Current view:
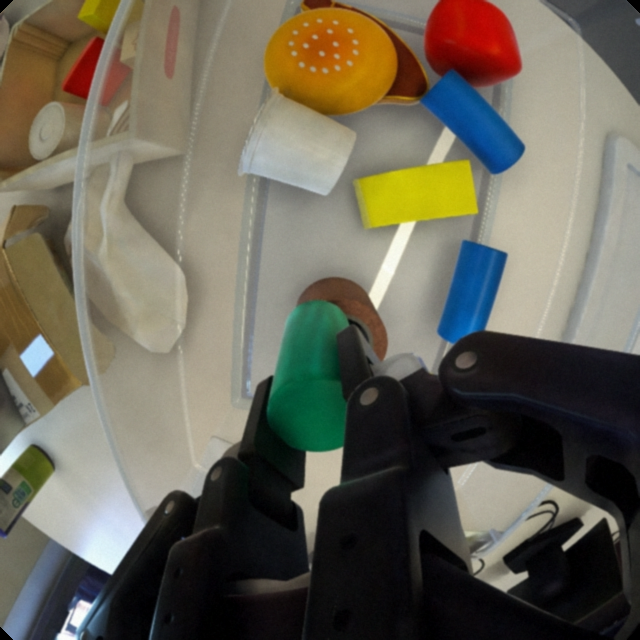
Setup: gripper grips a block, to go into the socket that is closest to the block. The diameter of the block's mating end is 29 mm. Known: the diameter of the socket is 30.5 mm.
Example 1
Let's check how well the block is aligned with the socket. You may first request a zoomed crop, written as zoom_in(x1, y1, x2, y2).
zoom_in(210, 260, 420, 470)
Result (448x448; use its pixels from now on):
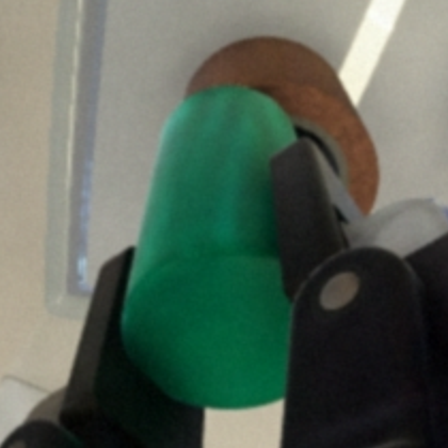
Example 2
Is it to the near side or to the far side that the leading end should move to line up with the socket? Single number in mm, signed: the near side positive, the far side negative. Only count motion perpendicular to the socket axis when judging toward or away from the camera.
-13
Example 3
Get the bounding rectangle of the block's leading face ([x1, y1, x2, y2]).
[159, 83, 296, 208]
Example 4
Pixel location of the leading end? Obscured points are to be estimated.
(228, 148)
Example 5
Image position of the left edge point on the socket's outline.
(206, 189)
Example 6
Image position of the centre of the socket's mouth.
(273, 185)
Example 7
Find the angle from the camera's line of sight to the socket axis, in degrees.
26 degrees
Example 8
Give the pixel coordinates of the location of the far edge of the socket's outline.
(275, 243)
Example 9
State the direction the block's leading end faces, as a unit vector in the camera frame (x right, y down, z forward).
[-0.01, -0.37, 0.93]
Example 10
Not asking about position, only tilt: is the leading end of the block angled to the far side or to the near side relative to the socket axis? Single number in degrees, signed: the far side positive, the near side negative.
-1
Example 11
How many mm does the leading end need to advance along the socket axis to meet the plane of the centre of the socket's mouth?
7 mm
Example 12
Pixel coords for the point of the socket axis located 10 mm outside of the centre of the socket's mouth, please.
(276, 206)
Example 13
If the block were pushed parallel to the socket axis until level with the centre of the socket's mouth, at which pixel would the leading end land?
(228, 136)
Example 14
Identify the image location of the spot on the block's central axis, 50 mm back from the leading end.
(228, 289)
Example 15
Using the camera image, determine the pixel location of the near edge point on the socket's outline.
(271, 122)
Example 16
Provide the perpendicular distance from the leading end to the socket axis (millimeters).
16 mm
